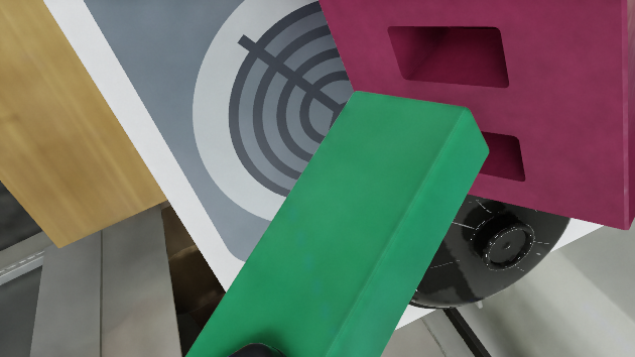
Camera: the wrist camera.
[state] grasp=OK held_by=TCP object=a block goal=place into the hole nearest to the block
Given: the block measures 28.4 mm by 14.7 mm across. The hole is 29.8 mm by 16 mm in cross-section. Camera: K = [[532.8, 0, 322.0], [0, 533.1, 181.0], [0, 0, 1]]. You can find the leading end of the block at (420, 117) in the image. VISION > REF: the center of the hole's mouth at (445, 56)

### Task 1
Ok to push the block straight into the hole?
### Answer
Not yet. Swing the block's back end 8 deg left and 12 deg to the near side, pivoting on its leading end. Move the block 4.3 mm left and 6.6 mm to the far side. Then guide it straight in.
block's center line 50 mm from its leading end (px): (294, 333)
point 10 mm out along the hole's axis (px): (425, 80)
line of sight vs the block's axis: 64 deg
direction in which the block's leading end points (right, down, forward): [0.51, -0.82, 0.26]
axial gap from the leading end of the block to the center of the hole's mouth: 24.3 mm
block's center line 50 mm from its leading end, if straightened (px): (269, 306)
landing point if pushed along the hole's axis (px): (473, 51)
